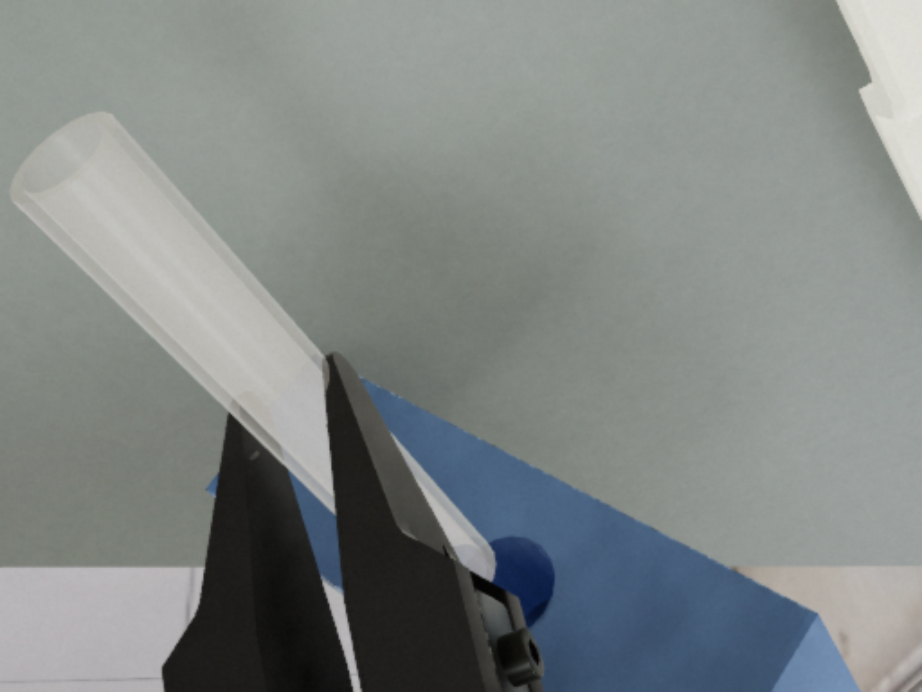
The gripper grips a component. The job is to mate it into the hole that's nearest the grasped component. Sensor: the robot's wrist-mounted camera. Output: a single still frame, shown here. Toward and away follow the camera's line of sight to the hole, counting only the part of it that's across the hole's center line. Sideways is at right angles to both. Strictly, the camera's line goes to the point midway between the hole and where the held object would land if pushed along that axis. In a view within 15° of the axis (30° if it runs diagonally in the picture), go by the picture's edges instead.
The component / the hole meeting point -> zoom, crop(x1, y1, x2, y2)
crop(330, 422, 600, 692)
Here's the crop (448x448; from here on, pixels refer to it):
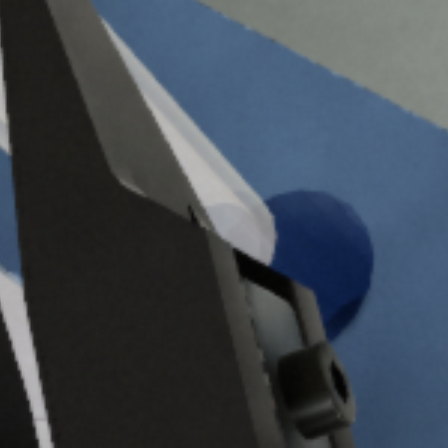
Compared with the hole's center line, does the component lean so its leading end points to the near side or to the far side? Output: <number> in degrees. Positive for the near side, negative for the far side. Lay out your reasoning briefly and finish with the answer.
If it were straight, the component would be seen about 37° from end-on
It's seen about 40° from end-on
Its rear end leans 40 - 37 = 3° to the far side, so its leading end points to the near side
Answer: 3
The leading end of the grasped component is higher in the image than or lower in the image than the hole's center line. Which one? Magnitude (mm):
3.5 mm lower
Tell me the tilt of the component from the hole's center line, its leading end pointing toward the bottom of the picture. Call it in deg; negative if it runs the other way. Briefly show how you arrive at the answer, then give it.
Leading end at (212, 251)
10 mm back along its center line: (161, 198)
If it were straight, that would be at (161, 204)
The difference has a component of 4.1 px toward the top of the picture
At about 11.49 px/mm, that's 4.1 / 11.49 = 0.4 mm
Its rear end leans asin(0.4 / 10) = 2° that way, so its leading end points toward the bottom of the picture
Answer: 2
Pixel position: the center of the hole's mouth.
(288, 273)
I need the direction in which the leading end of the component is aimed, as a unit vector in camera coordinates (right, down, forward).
[0.44, 0.61, 0.66]
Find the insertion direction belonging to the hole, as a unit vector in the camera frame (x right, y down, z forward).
[0.44, 0.56, 0.70]
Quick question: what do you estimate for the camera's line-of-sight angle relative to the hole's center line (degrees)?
35
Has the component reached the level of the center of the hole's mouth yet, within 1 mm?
no
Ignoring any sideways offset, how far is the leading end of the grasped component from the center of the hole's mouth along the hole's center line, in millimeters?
11.6 mm
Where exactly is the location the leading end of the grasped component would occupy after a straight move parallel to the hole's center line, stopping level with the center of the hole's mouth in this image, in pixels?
(265, 301)
